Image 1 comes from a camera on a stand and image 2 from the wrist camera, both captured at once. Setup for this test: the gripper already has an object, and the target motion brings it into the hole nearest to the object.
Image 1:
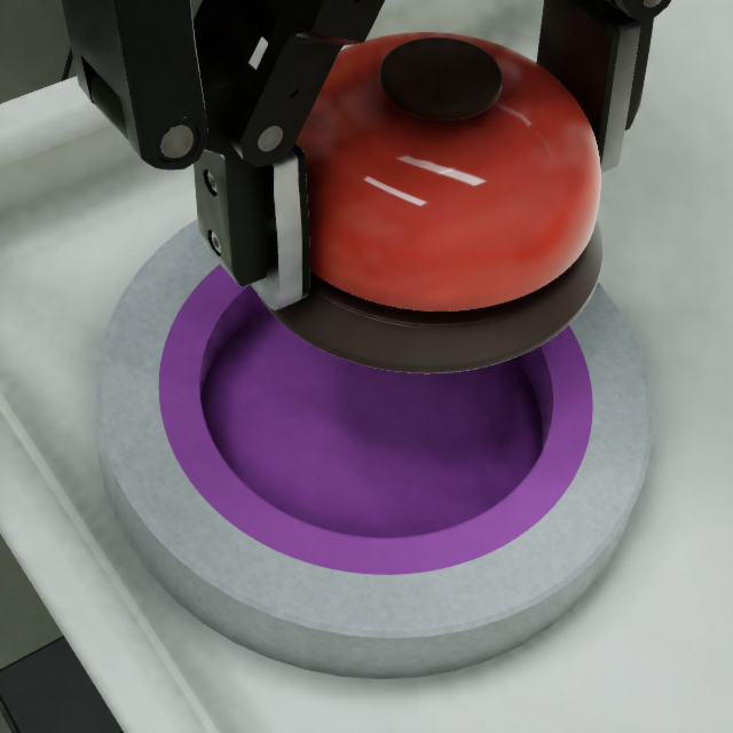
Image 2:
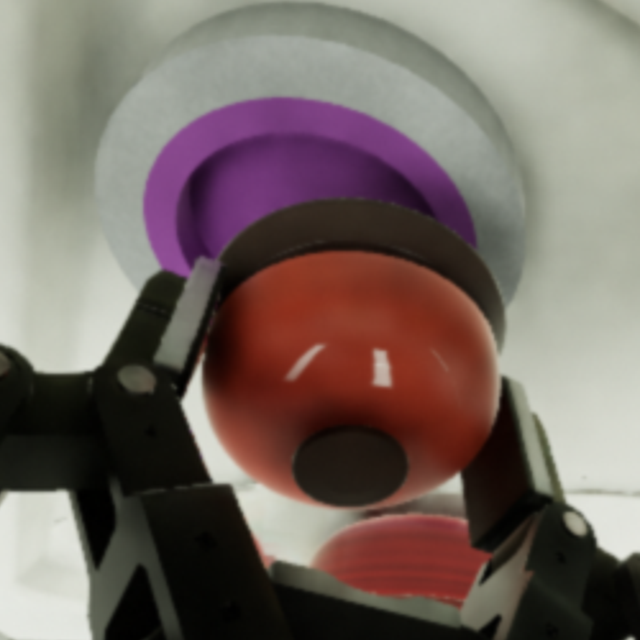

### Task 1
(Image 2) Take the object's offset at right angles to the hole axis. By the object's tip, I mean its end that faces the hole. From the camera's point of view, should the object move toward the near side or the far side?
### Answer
Toward the far side.
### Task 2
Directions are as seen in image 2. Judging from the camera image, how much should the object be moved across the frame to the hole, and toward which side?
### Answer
14.8 mm toward the left
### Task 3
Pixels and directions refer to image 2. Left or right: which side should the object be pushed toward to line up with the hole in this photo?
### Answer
left
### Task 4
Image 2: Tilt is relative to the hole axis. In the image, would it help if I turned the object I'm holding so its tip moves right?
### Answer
Yes
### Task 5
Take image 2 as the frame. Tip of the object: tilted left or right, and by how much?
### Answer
Left by 3.2°
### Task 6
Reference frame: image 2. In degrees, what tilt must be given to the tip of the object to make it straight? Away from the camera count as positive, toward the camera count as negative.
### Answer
-7.3°
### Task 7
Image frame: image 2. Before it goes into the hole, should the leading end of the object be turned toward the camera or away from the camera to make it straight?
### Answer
toward
